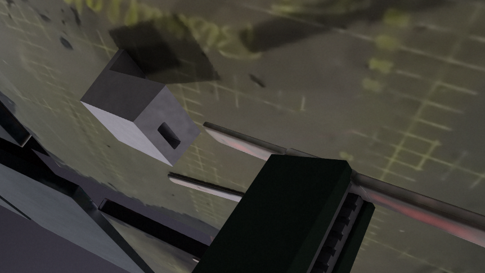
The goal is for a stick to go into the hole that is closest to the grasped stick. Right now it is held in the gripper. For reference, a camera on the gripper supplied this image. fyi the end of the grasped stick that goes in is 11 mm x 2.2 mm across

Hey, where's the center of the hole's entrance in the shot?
(169, 135)

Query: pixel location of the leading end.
(209, 130)

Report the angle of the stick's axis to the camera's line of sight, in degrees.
34°

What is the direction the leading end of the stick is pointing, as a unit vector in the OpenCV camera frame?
[-0.53, -0.23, 0.82]

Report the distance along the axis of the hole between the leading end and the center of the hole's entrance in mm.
22 mm

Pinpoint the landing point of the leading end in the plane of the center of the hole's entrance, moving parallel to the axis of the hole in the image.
(175, 118)

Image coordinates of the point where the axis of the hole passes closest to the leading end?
(202, 149)

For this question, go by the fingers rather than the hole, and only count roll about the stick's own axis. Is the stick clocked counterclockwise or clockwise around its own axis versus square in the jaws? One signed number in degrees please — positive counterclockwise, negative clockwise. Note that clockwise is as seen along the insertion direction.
5

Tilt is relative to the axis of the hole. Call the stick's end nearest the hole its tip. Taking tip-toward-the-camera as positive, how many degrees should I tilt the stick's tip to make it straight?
9 degrees

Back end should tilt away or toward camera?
away

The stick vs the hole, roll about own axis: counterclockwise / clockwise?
counterclockwise

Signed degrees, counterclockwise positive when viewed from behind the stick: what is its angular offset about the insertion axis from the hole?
+5
